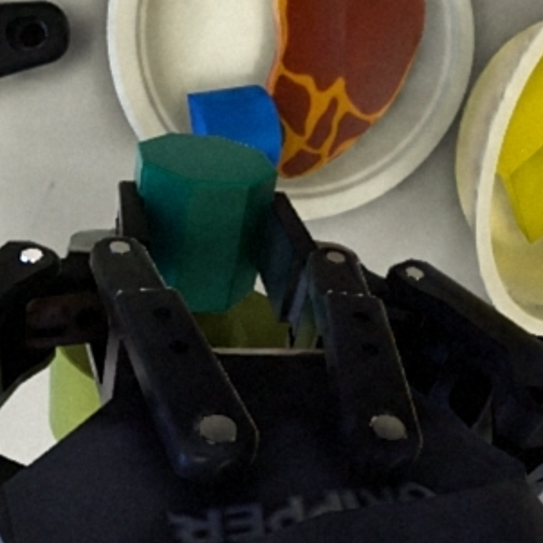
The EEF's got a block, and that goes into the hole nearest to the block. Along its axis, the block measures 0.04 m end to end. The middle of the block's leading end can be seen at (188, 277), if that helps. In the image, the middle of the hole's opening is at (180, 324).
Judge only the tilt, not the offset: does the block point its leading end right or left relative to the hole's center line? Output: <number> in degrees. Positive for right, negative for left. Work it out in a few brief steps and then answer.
Leading end at (188, 277)
30 mm back along its center line: (202, 188)
If it were straight, that would be at (200, 184)
The difference has a component of 2.6 px right
At about 3.5 px/mm, that's 2.6 / 3.5 = 0.7 mm
Its back end leans asin(0.7 / 30) = 1° that way, so its leading end points left
So: -1

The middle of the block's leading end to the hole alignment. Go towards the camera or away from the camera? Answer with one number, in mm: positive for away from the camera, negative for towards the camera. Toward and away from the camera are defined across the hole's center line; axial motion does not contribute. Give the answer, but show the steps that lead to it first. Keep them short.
Leading end at (188, 277), hole at (180, 324)
Gap along the axis ≈ 18.3 mm
Pushed straight in, it lands at (180, 328)
Its miss has a component of 3.5 px towards the camera
Scale that way ≈ 1.61 px/mm
Offset = 3.5 / 1.61 = 2.2 mm
So: +2.2

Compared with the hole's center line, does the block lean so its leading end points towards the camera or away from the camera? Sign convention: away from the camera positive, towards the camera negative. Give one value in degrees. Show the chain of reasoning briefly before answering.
Leading end at (188, 277)
30 mm back along its center line: (202, 188)
If it were straight, that would be at (200, 184)
The difference has a component of 3.0 px towards the camera
At about 1.07 px/mm, that's 3.0 / 1.07 = 2.8 mm
Its back end leans asin(2.8 / 30) = 5° that way, so its leading end points away from the camera
So: +5

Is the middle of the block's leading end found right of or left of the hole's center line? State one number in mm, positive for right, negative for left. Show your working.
Leading end at (188, 277), hole at (180, 324)
Gap along the axis ≈ 18.3 mm
Pushed straight in, it lands at (180, 328)
Its miss has a component of 1.1 px right
Scale that way ≈ 3.13 px/mm
Offset = 1.1 / 3.13 = 0.4 mm
So: +0.4

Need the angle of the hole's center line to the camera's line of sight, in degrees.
59

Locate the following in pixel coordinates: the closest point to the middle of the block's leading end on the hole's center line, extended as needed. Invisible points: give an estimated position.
(187, 274)
